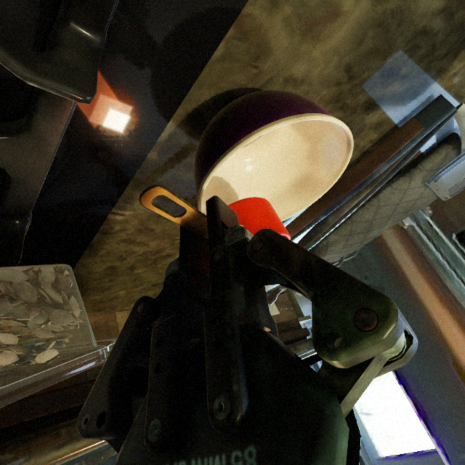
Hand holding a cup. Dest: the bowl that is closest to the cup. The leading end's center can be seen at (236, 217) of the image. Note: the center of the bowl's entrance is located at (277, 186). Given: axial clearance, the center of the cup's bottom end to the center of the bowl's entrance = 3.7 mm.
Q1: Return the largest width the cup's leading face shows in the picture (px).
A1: 69
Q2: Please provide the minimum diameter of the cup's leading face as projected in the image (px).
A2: 31
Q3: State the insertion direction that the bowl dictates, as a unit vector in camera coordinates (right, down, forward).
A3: [-0.35, -0.82, 0.44]
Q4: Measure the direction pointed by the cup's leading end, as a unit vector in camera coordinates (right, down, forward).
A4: [-0.40, -0.82, 0.41]
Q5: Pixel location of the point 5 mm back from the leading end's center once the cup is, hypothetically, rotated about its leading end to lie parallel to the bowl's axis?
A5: (239, 223)
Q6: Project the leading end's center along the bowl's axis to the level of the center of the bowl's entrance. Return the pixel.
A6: (235, 213)
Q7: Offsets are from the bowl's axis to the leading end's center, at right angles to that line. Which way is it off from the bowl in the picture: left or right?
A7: Left
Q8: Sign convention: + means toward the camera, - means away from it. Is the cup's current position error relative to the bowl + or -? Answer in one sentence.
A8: The error is -.
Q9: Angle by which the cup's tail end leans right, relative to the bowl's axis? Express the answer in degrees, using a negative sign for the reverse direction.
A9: +2
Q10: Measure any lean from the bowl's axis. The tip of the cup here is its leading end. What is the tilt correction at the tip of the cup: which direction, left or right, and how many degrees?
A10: Right, 2°
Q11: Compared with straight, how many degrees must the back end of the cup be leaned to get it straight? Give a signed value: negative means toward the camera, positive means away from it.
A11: -3°
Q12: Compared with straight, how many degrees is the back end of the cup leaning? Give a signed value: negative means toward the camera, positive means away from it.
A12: +3°
